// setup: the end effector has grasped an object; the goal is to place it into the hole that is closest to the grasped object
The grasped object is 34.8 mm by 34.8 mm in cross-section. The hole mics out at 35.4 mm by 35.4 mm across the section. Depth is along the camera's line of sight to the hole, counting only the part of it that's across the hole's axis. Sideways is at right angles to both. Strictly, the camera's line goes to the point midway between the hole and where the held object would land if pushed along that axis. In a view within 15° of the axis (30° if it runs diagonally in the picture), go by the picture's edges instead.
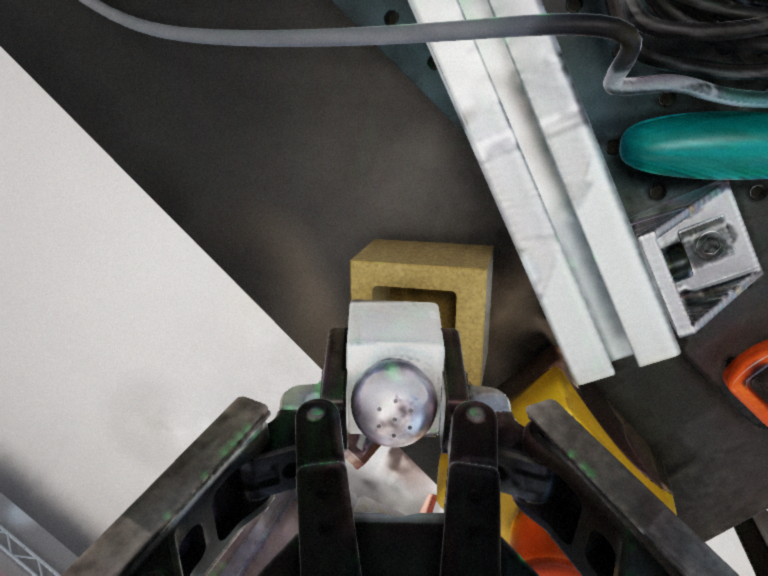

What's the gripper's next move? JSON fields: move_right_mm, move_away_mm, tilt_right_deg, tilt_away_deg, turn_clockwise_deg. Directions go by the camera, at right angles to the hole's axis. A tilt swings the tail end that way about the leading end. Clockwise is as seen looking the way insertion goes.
{"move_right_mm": 4.5, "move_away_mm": -2.9, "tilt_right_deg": -8, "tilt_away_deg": 13, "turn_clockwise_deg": -1}

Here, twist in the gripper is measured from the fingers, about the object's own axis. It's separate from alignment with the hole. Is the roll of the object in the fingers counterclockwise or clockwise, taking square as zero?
Clockwise
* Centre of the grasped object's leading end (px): (392,342)
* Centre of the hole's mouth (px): (413,328)
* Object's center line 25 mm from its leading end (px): (392,360)
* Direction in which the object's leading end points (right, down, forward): [0.01, -0.16, 0.99]
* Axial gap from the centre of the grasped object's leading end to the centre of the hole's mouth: 0.016 m
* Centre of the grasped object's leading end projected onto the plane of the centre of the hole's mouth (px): (400,328)
